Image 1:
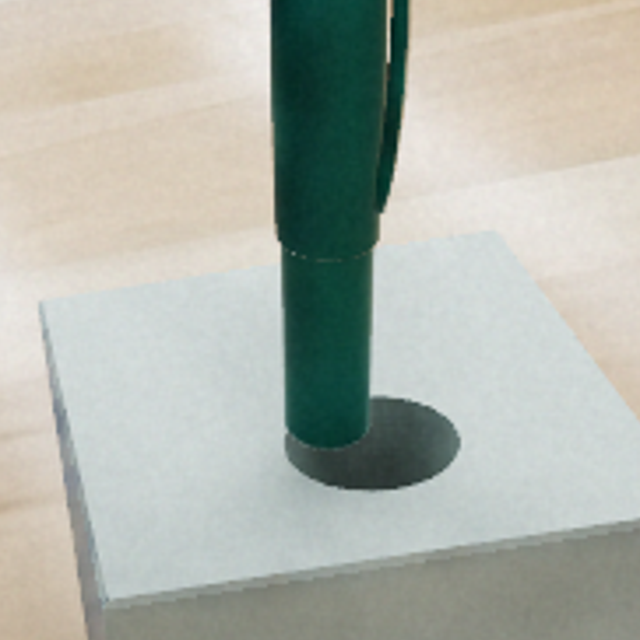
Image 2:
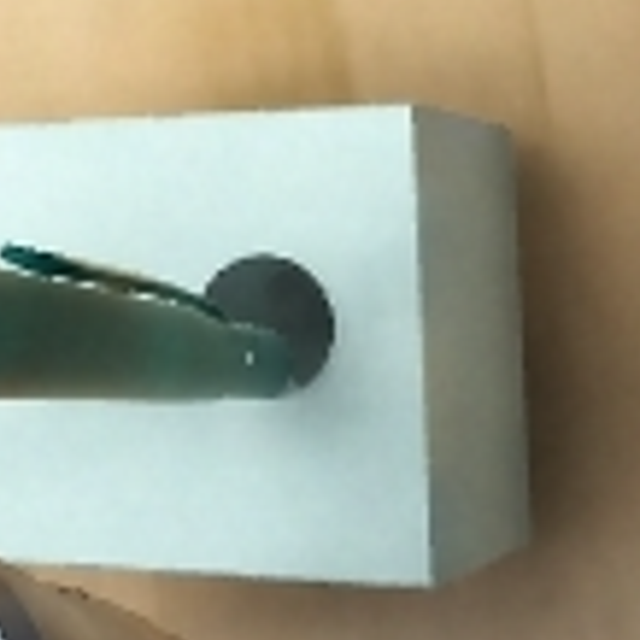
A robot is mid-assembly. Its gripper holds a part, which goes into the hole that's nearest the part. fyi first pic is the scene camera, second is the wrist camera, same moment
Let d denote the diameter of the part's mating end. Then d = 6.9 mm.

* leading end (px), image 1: (326, 429)
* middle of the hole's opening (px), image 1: (371, 441)
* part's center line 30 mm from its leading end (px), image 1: (329, 48)
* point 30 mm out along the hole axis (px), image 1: (339, 58)
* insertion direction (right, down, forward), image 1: [0.15, 0.92, 0.35]
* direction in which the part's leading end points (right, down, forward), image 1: [0.08, 0.91, 0.41]
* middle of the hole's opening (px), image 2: (264, 326)
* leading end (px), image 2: (260, 363)
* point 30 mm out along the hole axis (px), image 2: (131, 334)
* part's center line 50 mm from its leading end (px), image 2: (53, 337)
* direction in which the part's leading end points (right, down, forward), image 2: [0.44, 0.17, 0.88]
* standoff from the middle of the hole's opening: 1.8 mm
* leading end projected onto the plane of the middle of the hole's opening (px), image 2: (267, 363)
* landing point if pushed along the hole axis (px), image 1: (328, 449)
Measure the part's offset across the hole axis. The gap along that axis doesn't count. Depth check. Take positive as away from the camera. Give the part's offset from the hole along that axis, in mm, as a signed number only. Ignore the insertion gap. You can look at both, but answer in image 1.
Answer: -0.8
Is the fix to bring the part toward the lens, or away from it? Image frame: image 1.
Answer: Away from the lens, 0.8 mm.
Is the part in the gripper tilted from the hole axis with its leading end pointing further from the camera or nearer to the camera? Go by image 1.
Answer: further
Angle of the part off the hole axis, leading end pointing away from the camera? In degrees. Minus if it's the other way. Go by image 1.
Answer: 3
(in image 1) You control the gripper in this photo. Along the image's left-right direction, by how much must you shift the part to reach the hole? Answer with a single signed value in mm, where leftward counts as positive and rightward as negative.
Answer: -3.0 mm
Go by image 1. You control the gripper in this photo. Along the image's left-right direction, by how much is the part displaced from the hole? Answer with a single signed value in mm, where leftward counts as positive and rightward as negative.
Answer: +3.0 mm
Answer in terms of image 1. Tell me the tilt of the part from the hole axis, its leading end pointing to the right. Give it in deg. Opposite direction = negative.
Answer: -5
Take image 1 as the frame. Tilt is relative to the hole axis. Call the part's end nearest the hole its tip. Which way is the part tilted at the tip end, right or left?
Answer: Left
